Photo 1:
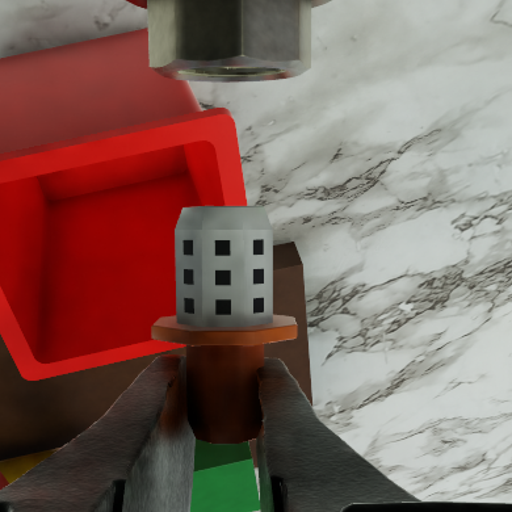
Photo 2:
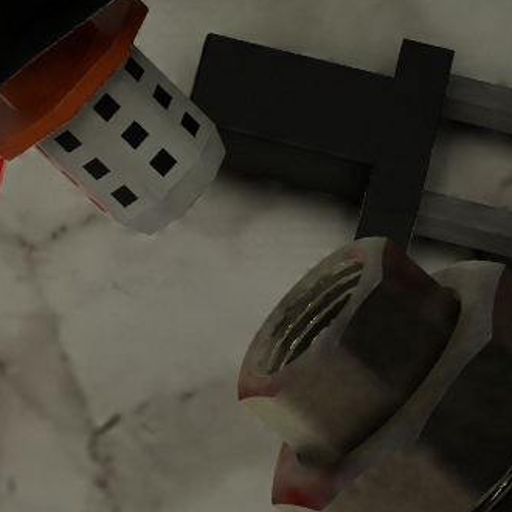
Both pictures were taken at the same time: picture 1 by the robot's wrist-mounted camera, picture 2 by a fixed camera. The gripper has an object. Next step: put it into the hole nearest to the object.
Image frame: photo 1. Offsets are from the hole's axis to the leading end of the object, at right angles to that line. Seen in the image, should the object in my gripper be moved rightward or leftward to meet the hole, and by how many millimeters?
Rightward, 2 mm
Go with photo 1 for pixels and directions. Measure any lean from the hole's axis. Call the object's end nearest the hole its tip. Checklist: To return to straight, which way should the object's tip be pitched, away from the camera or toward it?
The tip should be pitched 3° toward the camera.
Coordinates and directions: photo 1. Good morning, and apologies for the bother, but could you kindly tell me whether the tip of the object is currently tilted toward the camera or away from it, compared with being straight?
Away
